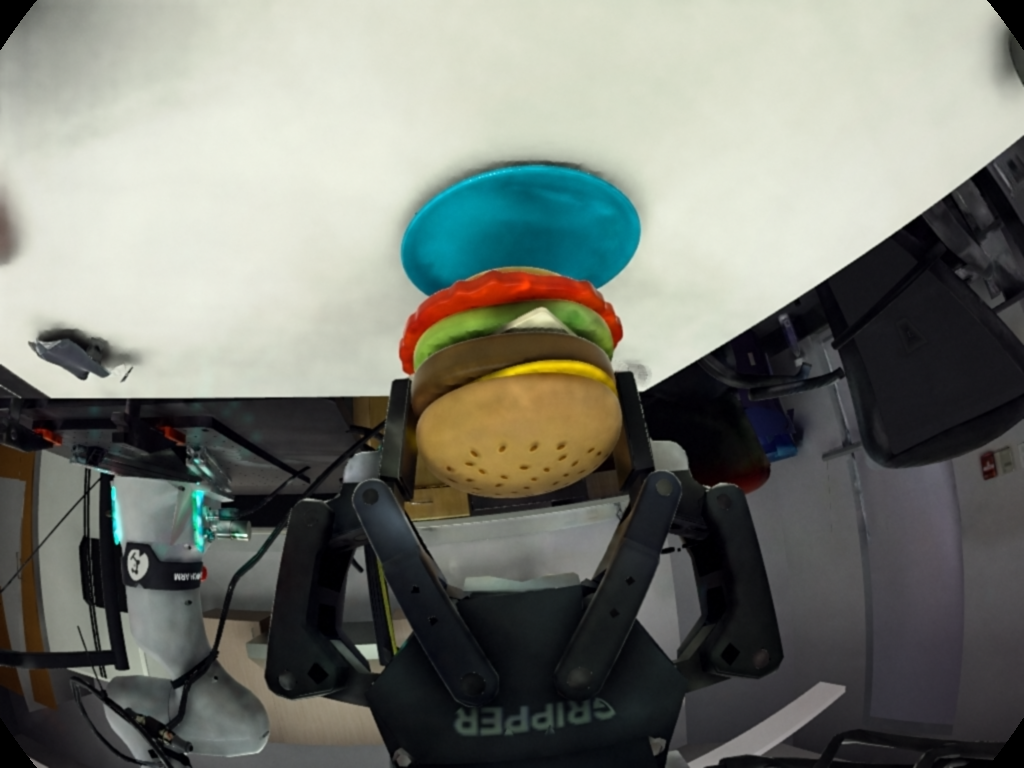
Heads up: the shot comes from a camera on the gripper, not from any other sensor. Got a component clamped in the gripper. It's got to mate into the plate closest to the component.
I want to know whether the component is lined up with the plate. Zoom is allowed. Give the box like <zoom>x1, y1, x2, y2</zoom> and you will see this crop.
<zoom>260, 0, 860, 600</zoom>
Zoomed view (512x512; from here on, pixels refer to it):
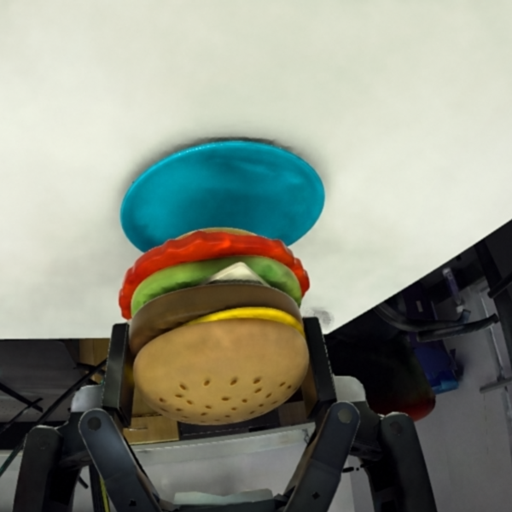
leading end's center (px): (211, 273)
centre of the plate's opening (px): (223, 217)
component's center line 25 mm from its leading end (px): (218, 321)
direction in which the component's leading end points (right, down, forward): [-0.12, -0.87, 0.48]
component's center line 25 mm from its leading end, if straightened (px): (218, 325)
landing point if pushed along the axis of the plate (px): (204, 220)
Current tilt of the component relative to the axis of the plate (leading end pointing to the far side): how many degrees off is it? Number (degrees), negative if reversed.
+10
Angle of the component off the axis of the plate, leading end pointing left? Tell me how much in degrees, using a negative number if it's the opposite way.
+1
